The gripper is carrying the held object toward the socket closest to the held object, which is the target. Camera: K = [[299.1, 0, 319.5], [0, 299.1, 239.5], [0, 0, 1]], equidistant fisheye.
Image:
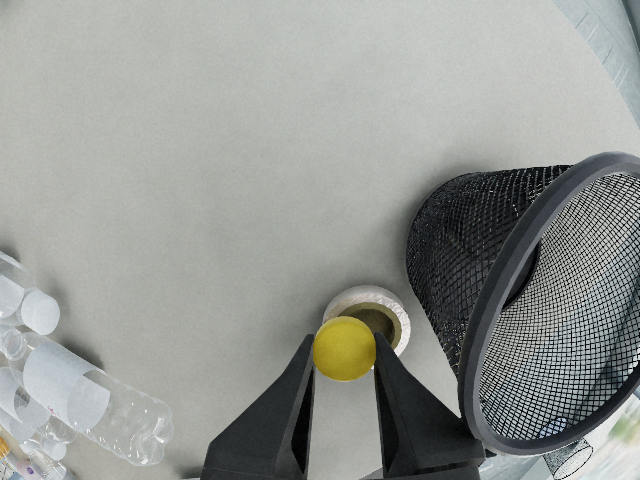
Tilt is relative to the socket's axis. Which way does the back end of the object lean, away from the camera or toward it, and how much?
Toward the camera, 14.8 degrees.
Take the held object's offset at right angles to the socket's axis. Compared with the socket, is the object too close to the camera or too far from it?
Too close
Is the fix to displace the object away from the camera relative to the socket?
Yes
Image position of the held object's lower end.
[344, 345]
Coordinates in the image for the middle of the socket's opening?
[366, 334]
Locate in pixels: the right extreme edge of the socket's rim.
[395, 331]
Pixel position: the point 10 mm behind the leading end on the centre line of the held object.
[344, 351]
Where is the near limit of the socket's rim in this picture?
[365, 308]
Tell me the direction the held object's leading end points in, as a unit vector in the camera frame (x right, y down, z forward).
[0.07, 0.06, 1.00]
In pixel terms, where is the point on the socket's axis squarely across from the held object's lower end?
[368, 348]
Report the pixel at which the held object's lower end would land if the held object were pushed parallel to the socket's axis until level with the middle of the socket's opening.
[344, 331]
